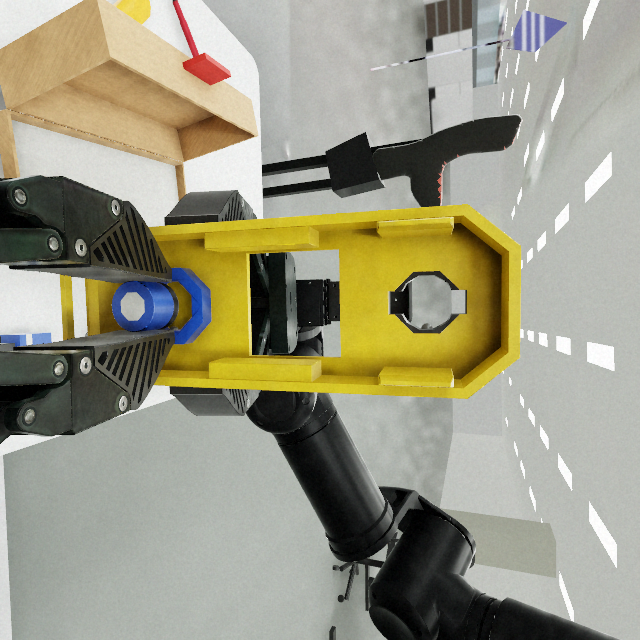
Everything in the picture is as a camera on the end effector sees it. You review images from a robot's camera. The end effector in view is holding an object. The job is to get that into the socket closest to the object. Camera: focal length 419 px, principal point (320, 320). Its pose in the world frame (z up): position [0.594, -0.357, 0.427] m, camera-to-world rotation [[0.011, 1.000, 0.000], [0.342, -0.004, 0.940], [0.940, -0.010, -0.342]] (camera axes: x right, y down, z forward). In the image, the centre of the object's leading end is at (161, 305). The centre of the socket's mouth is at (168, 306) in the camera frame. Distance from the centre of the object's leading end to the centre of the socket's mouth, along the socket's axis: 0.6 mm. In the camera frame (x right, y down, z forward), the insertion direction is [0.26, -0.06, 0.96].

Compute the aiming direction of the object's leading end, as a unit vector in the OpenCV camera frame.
[0.27, -0.05, 0.96]

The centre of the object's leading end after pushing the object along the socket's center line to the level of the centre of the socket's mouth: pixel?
(162, 305)

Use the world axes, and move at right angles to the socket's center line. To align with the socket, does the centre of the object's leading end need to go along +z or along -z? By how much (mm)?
+z, 3.4 mm

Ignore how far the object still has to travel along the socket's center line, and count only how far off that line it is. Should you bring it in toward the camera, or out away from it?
In toward the camera

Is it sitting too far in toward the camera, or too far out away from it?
Too far out away from it

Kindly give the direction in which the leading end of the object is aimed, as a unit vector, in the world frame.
[-0.05, 1.00, -0.07]

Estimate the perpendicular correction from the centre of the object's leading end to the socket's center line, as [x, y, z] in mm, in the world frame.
[0.3, 0.3, 3.4]

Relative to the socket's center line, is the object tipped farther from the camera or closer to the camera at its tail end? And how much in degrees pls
Farther, 1 degree

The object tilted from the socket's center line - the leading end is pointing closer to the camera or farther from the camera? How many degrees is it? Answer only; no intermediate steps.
Closer, 1 degree

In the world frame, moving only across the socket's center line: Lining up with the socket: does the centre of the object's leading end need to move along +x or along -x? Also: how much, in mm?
+x, 0.3 mm
